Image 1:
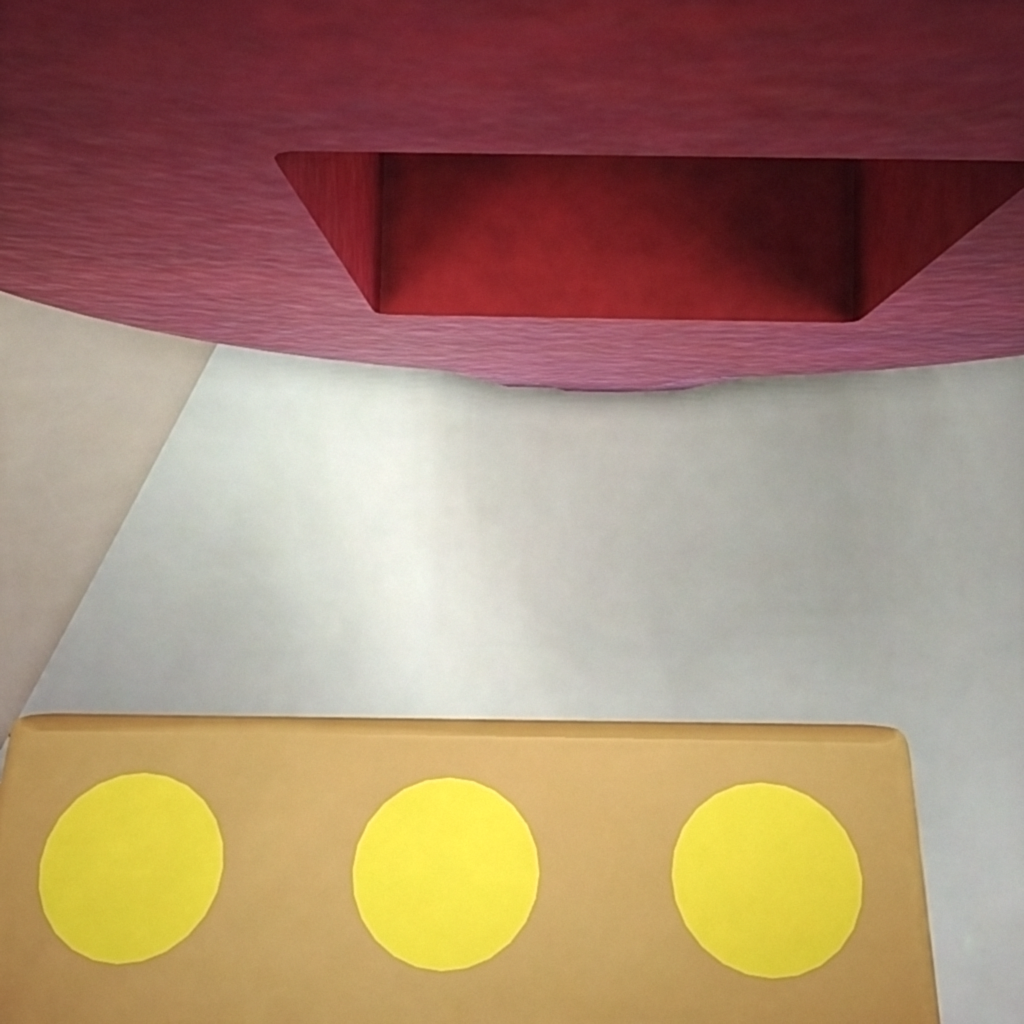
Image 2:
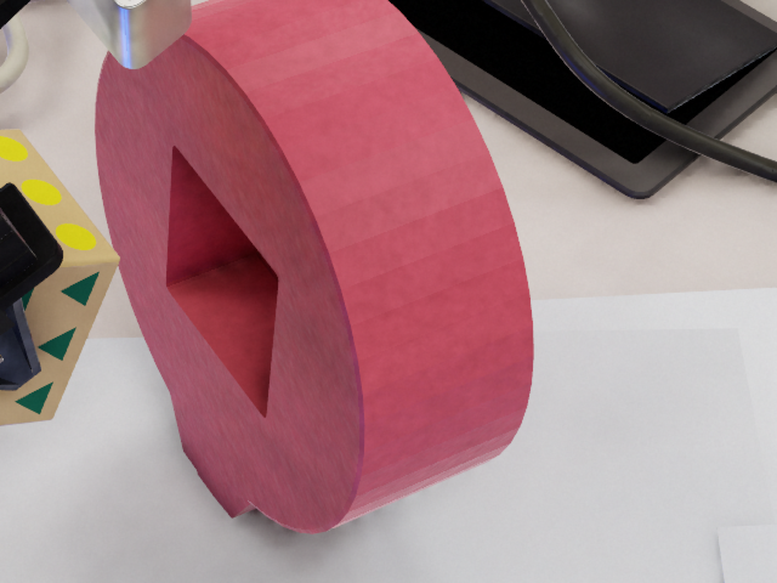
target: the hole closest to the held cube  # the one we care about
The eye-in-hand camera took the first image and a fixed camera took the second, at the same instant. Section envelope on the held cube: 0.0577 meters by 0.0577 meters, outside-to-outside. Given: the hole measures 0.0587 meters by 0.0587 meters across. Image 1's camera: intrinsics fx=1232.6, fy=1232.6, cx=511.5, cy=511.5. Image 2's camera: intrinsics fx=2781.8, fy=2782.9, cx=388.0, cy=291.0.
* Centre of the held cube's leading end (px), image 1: (479, 798)
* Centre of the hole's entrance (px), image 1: (631, 257)
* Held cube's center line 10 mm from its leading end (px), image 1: (474, 923)
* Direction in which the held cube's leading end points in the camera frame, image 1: [0.02, -0.91, 0.40]
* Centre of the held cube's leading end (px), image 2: (38, 274)
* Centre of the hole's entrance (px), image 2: (219, 282)
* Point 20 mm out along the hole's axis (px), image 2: (157, 306)
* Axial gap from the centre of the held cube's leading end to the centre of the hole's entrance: 50 mm
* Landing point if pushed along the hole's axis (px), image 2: (199, 215)
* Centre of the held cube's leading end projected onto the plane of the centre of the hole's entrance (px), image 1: (493, 209)

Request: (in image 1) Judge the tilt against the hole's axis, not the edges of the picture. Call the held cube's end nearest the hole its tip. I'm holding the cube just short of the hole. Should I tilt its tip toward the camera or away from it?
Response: Toward the camera.

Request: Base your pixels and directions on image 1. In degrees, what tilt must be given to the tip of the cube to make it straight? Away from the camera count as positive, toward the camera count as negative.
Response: -21°

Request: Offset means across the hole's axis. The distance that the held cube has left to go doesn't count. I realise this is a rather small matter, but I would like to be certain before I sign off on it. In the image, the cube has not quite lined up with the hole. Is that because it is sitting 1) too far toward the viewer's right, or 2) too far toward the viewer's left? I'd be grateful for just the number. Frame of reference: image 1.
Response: 2

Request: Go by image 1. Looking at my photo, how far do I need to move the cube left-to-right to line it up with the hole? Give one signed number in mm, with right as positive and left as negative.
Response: +13 mm

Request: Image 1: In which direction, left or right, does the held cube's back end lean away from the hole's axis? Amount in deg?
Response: 1° right

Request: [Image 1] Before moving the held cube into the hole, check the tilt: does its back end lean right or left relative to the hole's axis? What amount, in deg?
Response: 1° right

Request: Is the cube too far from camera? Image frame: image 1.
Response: No

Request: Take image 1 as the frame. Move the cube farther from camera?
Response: Yes

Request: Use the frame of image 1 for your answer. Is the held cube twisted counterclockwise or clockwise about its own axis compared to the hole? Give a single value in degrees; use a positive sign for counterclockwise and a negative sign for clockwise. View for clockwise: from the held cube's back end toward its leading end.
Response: 1

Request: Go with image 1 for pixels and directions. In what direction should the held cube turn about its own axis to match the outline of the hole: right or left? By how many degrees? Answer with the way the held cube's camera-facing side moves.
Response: 1° right

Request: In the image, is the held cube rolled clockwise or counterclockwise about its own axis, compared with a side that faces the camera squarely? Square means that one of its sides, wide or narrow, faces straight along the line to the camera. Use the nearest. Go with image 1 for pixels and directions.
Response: Counterclockwise

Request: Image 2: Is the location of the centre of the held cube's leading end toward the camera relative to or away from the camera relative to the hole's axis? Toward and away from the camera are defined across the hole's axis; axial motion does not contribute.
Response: Toward

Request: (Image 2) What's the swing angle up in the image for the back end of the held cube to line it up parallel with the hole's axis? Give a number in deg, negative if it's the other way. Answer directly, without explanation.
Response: -13
